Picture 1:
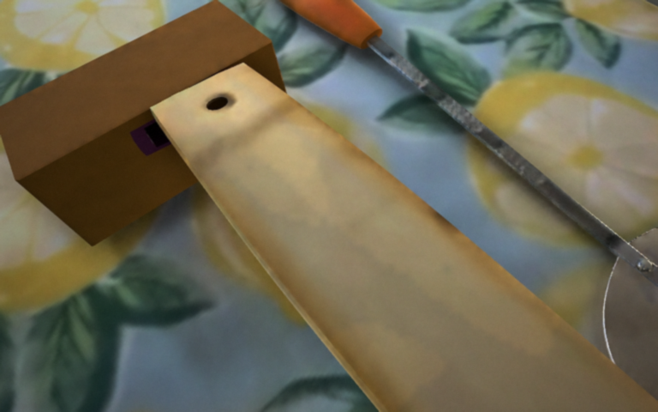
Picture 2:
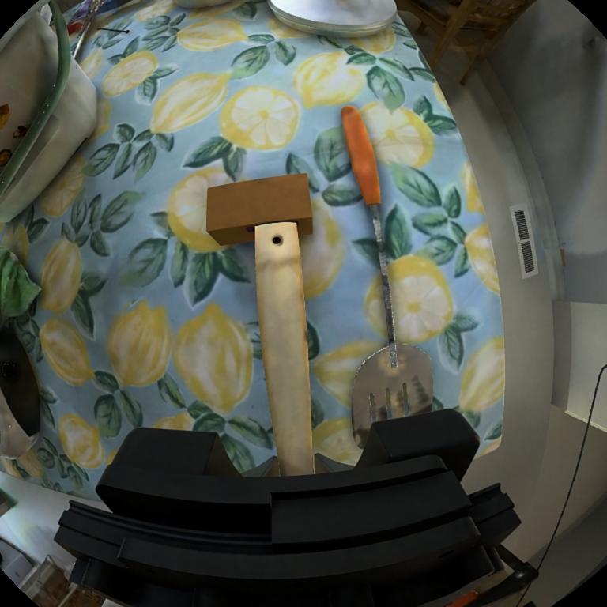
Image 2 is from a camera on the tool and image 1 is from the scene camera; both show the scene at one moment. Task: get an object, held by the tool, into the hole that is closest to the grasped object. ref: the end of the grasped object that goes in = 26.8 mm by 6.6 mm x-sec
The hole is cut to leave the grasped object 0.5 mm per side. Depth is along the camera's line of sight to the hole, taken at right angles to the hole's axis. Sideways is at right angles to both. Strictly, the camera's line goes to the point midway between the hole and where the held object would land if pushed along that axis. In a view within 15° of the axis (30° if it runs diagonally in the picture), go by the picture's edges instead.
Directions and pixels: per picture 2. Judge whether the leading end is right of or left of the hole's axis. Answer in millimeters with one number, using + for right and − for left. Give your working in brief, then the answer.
Leading end at [274, 224], hole at [272, 226]
Gap along the axis ≈ 1.3 mm
Pushed straight in, it lands at [274, 222]
Its miss has a component of 2.6 px right
Scale that way ≈ 1.55 px/mm
Offset = 2.6 / 1.55 = 1.7 mm
Answer: 1.7
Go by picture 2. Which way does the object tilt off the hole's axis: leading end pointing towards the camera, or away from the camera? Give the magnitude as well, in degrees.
Away, 4 degrees
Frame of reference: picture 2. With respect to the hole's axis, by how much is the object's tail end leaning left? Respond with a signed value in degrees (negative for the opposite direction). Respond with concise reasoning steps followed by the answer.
Leading end at [274, 224]
50 mm back along its center line: [281, 300]
If it were straight, that would be at [281, 302]
The difference has a component of 0.0 px left
At about 1.72 px/mm, that's 0.0 / 1.72 = 0.0 mm
Its tail end leans asin(0.0 / 50) = 0° that way
Answer: 0
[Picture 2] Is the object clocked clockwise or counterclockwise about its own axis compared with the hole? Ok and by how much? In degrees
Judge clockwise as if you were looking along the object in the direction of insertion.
Clockwise, 3 degrees
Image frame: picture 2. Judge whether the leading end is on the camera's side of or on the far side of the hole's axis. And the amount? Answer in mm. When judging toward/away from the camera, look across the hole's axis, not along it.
Camera's side, 5.9 mm
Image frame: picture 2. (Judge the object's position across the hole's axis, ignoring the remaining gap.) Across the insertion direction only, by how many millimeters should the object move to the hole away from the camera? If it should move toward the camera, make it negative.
+5.9 mm
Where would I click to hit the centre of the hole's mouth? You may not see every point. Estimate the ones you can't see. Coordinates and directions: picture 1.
[197, 112]
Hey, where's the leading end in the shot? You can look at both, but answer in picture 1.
[198, 93]
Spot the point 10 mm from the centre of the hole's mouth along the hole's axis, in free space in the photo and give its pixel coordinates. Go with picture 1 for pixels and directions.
[213, 131]
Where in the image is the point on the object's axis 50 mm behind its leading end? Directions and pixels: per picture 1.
[306, 198]
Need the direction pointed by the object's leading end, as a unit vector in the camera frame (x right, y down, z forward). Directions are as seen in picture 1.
[-0.58, -0.54, 0.61]
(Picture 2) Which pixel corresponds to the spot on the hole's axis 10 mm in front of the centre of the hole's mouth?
[273, 240]
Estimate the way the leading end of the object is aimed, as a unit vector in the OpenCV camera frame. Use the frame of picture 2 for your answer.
[-0.10, -0.97, 0.22]
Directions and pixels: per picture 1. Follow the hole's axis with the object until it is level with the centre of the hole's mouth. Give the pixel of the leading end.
[196, 91]
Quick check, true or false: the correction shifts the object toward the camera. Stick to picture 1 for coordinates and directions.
False
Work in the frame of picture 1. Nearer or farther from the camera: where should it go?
farther
